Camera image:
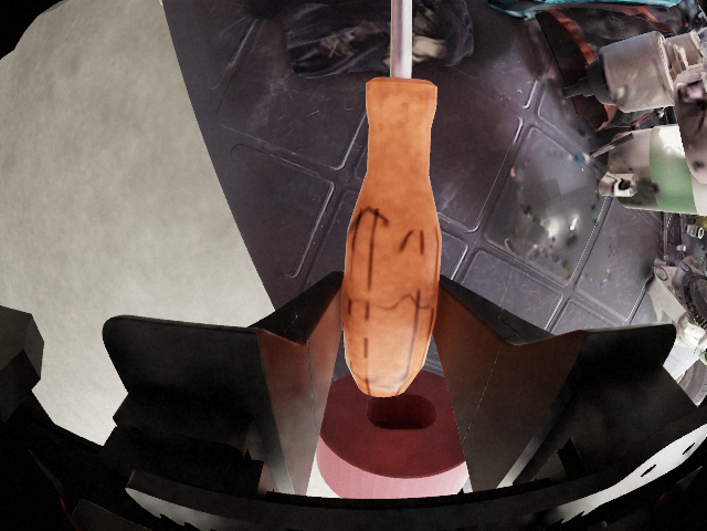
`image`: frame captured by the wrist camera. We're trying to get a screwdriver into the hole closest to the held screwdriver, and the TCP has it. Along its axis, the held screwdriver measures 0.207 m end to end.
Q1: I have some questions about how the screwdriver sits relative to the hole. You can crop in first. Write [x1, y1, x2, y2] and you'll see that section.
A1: [150, 130, 550, 530]
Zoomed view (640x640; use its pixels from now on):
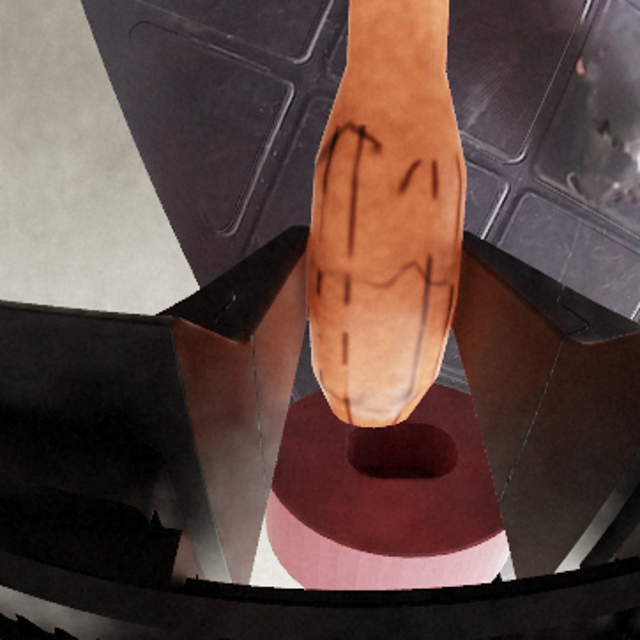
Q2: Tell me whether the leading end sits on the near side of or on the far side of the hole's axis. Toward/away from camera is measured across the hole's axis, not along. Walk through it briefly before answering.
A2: Leading end at (370, 412), hole at (402, 449)
Gap along the axis ≈ 18.6 mm
Pushed straight in, it lands at (364, 466)
Its miss has a component of 21.1 px to the near side
Scale that way ≈ 2.32 px/mm
Offset = 21.1 / 2.32 = 9.1 mm
Answer: near side
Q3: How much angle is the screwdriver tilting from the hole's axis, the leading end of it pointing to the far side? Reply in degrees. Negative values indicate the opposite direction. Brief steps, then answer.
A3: If it were straight, the screwdriver would be seen about 54° from end-on
It's seen about 44° from end-on
Its rear end leans 54 - 44 = 10° to the near side, so its leading end points to the far side
Answer: 10
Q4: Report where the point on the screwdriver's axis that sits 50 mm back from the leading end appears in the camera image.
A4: (386, 234)
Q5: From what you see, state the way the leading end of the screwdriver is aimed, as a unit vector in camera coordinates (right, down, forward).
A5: [-0.01, 0.91, 0.42]
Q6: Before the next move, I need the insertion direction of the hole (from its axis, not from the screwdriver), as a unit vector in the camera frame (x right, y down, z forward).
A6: [-0.04, 0.97, 0.26]
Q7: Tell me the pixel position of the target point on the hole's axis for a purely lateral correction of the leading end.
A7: (410, 397)
